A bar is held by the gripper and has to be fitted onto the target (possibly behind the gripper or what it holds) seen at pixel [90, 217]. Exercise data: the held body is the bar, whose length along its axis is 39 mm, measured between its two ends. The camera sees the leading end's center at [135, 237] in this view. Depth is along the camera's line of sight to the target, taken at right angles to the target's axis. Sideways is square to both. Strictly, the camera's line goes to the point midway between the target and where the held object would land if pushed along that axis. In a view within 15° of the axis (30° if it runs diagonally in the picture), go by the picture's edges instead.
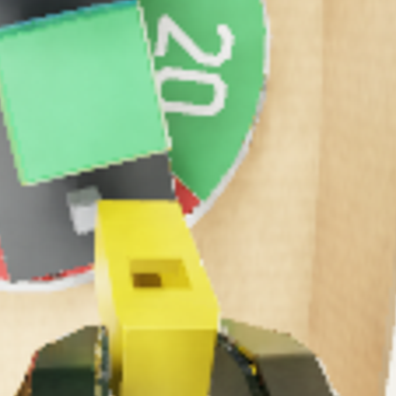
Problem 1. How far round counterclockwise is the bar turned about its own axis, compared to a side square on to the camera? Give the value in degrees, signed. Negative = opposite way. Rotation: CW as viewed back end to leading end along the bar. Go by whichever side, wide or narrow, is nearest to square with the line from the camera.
-16
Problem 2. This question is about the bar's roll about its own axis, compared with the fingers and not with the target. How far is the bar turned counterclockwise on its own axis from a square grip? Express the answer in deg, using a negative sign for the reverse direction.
-5
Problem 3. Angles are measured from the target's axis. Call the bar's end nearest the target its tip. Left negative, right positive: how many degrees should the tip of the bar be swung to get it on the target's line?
-7°
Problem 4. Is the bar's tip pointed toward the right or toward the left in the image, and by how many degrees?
Toward the right, 7°
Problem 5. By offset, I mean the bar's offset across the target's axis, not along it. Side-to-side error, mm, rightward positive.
6 mm
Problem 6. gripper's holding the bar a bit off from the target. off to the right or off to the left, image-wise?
to the right
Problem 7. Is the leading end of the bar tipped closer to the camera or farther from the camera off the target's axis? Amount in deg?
8° closer
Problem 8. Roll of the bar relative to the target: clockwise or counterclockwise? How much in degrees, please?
14° clockwise
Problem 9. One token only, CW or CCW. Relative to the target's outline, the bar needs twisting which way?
CCW
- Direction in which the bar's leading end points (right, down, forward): [-0.06, -0.43, 0.90]
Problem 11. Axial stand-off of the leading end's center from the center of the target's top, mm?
Hard to tell at this size: probably 13 to 30 mm. A closer look would settle it.
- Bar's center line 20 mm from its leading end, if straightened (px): [157, 274]
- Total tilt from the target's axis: 10°
